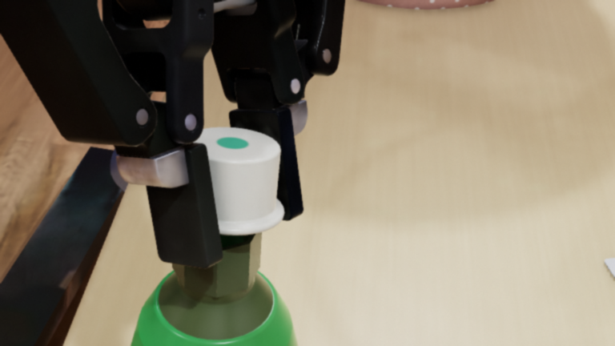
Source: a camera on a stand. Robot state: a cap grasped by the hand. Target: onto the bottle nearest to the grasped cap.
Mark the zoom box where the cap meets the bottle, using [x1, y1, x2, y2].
[140, 100, 320, 280]
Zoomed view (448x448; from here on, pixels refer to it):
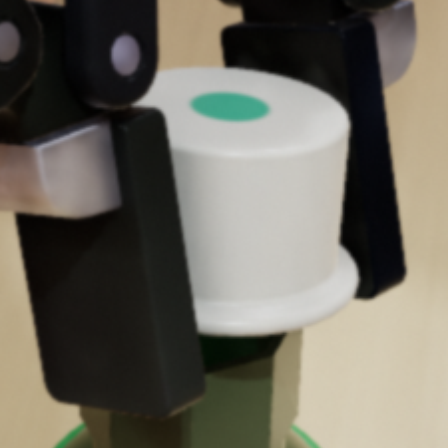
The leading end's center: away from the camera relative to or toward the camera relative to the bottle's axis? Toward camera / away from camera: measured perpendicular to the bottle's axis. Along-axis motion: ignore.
toward
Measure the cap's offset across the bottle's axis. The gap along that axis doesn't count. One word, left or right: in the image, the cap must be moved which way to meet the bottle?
left
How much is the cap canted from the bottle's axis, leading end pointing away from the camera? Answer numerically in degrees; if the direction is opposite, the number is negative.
-13.7
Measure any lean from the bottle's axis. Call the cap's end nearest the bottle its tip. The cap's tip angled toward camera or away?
toward
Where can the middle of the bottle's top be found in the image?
(191, 304)
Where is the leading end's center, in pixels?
(217, 275)
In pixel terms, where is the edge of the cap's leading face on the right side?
(358, 284)
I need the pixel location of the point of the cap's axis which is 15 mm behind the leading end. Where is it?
(225, 168)
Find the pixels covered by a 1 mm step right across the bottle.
7.7
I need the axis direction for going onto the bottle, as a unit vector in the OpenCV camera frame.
[-0.07, 0.80, 0.59]
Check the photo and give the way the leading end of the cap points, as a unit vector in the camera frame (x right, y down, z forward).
[-0.10, 0.92, 0.38]
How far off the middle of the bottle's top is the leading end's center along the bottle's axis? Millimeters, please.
6.7 mm
